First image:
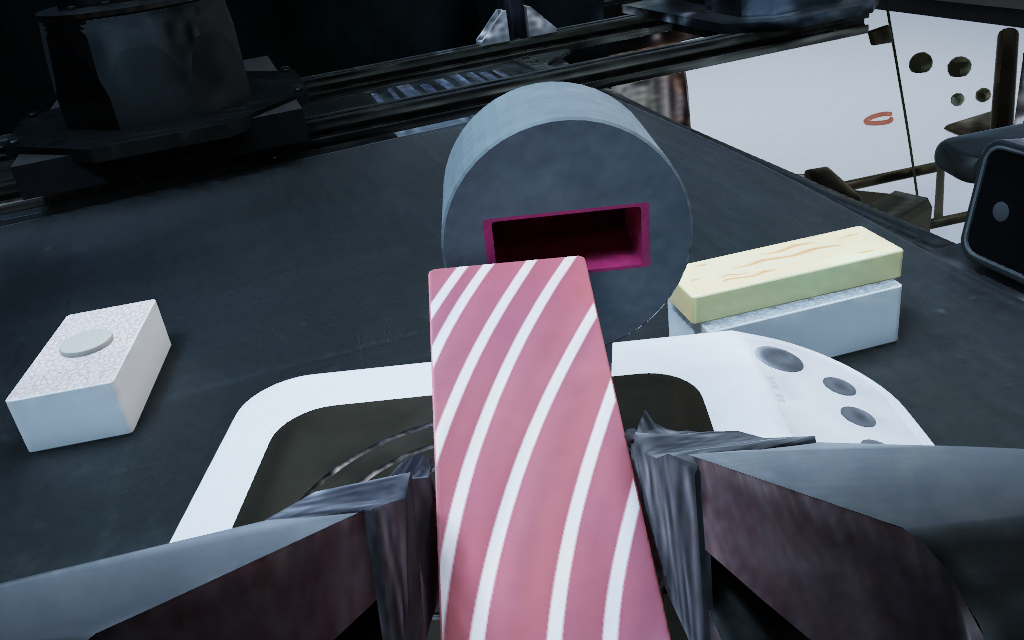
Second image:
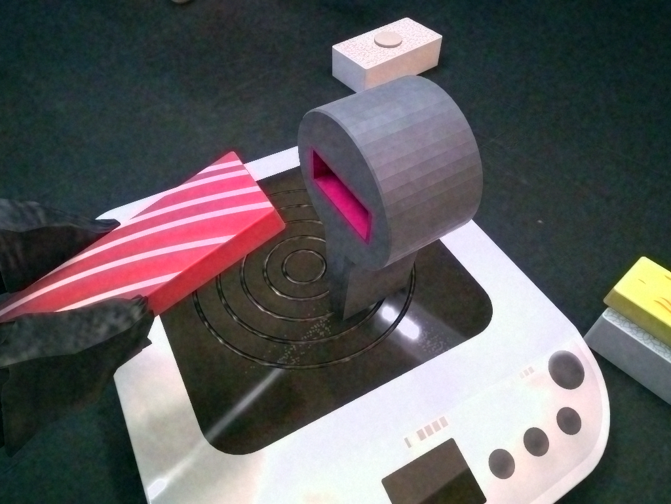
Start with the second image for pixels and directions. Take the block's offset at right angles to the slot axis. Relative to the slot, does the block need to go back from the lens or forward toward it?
Forward toward the lens, 7 mm.
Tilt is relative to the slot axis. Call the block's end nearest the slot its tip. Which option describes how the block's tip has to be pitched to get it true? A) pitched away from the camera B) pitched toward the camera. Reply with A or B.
A
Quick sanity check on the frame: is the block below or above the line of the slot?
Above
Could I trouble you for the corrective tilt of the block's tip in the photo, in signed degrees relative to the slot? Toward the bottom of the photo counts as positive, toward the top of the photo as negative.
+11°
